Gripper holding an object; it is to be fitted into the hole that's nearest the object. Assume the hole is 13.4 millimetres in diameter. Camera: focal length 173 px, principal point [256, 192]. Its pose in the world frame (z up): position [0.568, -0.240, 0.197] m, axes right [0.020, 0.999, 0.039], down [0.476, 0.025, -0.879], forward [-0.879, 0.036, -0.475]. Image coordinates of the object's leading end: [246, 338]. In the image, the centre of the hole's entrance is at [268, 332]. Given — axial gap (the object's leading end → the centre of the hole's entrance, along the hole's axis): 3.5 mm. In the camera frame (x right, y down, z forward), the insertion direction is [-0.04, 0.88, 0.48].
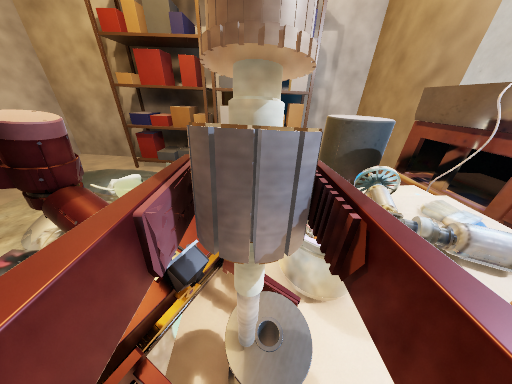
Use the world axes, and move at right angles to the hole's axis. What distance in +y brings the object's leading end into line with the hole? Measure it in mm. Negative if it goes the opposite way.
14.0
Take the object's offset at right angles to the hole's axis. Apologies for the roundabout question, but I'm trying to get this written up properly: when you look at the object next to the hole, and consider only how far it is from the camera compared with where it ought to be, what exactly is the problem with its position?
It's too close to the camera
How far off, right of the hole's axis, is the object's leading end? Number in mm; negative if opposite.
-13.3
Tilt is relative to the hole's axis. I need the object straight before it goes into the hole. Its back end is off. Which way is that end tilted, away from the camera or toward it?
Away from the camera.
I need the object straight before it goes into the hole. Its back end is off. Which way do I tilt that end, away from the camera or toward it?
Toward the camera.
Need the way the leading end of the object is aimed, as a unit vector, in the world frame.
[0.13, -0.01, -0.99]
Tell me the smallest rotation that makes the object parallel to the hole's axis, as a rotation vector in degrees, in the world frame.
[1, 7, 0]
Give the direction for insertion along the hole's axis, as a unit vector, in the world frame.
[0.00, 0.00, -1.00]
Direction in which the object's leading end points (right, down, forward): [-0.05, 0.93, 0.36]
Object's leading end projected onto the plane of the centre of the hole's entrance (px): [246, 340]
